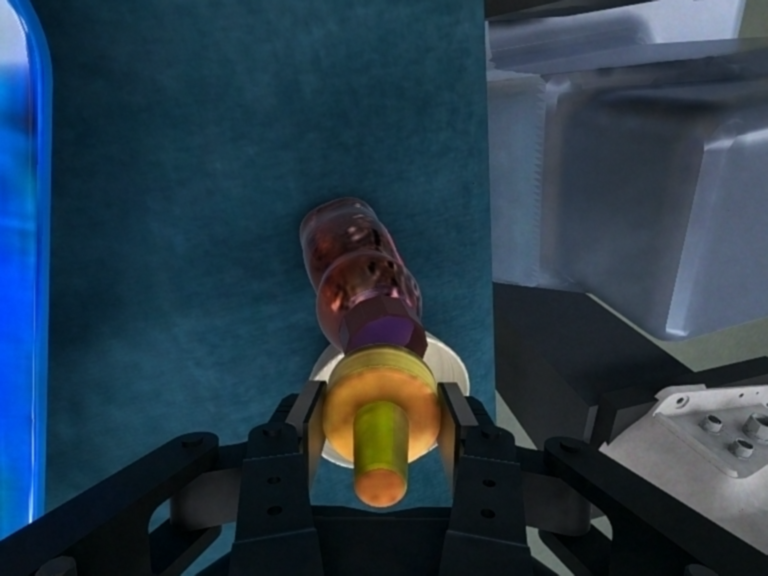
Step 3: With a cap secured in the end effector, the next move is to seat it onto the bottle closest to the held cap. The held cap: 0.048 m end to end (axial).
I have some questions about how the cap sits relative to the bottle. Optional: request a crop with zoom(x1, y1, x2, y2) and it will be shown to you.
zoom(180, 220, 510, 550)
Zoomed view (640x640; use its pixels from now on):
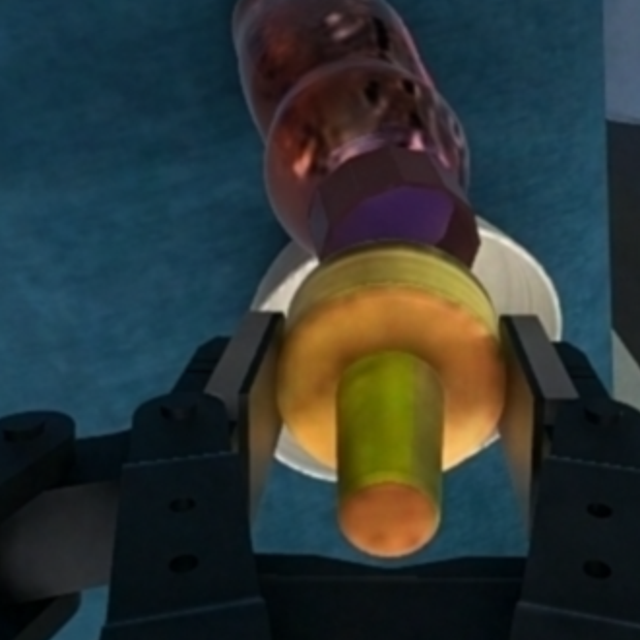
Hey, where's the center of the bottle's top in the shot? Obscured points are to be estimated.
[401, 252]
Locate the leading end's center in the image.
[391, 329]
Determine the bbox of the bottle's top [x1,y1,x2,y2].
[320, 181, 480, 318]
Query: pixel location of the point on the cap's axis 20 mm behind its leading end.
[390, 395]
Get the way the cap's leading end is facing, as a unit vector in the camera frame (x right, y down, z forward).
[0.00, -0.34, 0.94]
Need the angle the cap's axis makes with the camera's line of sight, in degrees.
33
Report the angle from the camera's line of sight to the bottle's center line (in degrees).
38
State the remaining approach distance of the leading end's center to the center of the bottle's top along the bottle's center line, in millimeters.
17 mm
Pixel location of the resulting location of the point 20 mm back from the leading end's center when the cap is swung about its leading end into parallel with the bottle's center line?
[416, 405]
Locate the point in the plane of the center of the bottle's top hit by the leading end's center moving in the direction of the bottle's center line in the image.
[372, 275]
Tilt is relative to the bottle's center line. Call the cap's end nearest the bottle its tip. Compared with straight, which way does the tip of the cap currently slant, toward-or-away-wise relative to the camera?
Away from the camera
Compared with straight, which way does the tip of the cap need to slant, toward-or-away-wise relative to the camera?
Toward the camera
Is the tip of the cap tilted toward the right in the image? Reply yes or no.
yes
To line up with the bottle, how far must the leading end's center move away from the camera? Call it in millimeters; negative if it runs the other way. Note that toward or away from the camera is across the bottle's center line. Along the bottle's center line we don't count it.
-3
